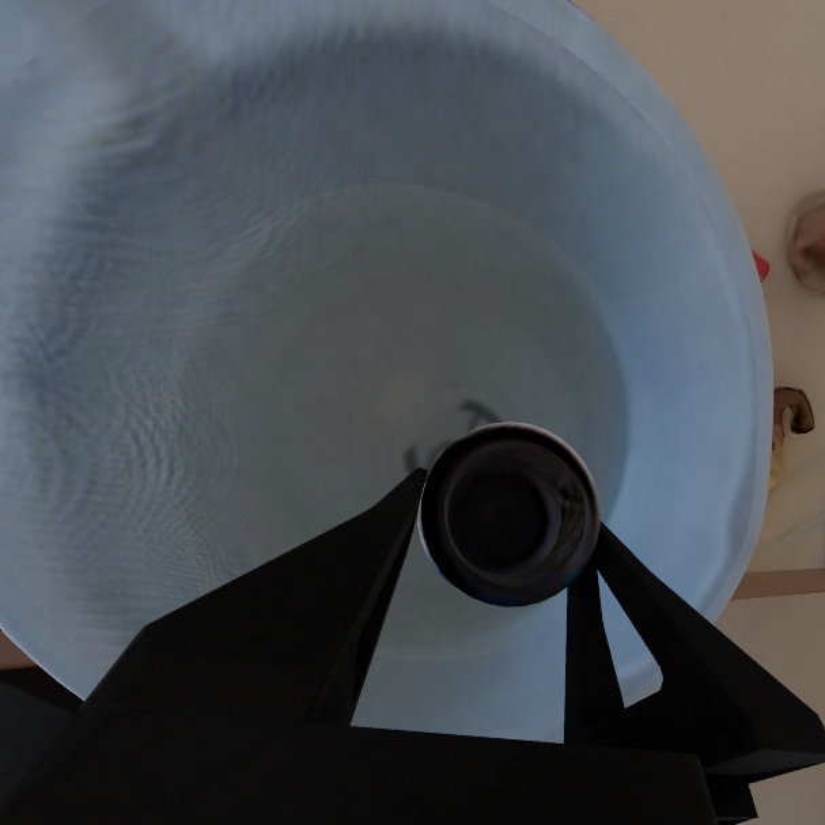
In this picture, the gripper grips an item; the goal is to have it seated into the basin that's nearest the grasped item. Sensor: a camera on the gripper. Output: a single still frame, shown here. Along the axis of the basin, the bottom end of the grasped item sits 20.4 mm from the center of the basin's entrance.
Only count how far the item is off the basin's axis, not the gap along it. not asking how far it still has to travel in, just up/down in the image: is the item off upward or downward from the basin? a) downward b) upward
a

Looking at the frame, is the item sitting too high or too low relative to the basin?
Too low

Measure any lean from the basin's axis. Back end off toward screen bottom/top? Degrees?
Toward screen top, 19°

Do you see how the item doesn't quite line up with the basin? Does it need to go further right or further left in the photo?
It needs to go further left.

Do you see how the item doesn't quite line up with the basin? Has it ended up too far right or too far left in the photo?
It's ended up too far right.
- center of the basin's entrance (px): (478, 478)
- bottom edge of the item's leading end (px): (509, 599)
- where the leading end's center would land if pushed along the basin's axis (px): (488, 504)
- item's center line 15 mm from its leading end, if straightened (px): (514, 531)
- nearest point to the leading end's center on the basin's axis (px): (491, 488)
